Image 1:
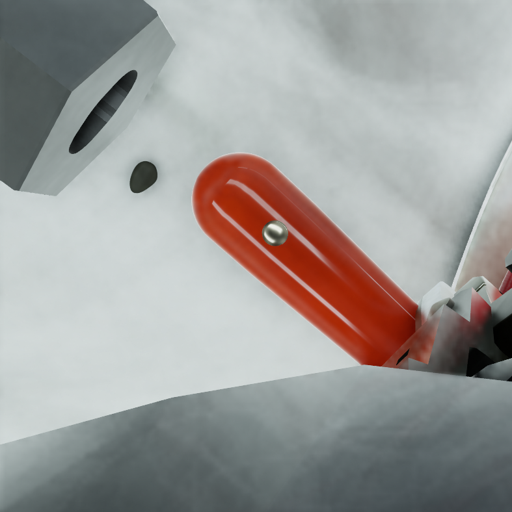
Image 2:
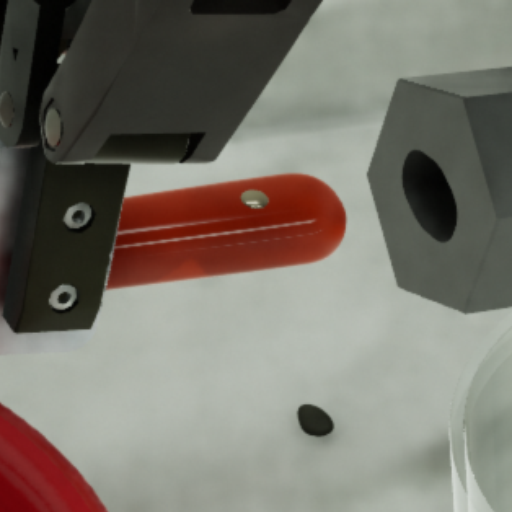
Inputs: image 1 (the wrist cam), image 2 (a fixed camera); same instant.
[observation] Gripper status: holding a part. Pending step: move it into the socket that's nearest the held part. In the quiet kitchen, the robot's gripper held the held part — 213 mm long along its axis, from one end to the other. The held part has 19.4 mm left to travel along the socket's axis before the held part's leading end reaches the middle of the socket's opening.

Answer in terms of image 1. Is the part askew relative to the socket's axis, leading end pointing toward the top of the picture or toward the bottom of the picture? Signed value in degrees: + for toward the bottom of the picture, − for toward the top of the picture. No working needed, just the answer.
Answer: -4
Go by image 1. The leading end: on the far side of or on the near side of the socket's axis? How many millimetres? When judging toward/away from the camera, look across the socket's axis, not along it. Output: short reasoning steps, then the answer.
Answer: Image 1: leading end at [204, 167], socket at [103, 112]
Image 2: leading end at [342, 211], socket at [429, 195]
Let g be the gap along the axis, d the offset away from image 1's camera, and s the offset downward in image 1
s ≈ -3.1 mm
In image 1 it looks 18.3 mm out along the axis: 0.97 g + 0.24 d = 18.3
In image 2 it looks 0.8 mm across the axis (down is positive): 0.71 d - 0.71 s = 0.8
Solving: g = 19.4 mm, d = -2.0 mm
=> Near side, 2.0 mm
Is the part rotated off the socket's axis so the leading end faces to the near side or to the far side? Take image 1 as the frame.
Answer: Near side
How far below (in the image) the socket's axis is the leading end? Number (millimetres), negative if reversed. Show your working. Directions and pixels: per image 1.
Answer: Leading end at [204, 167], socket at [103, 112]
Gap along the axis ≈ 19.4 mm
Pushed straight in, it lands at [112, 96]
Its miss has a component of 18.0 px toward the top of the picture
Scale that way ≈ 5.72 px/mm
Offset = 18.0 / 5.72 = 3.1 mm
=> -3.1
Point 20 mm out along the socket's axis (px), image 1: [197, 184]
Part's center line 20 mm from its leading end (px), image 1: [288, 243]
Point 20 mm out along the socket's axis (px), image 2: [327, 208]
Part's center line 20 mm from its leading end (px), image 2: [230, 228]
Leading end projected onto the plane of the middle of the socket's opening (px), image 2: [440, 199]
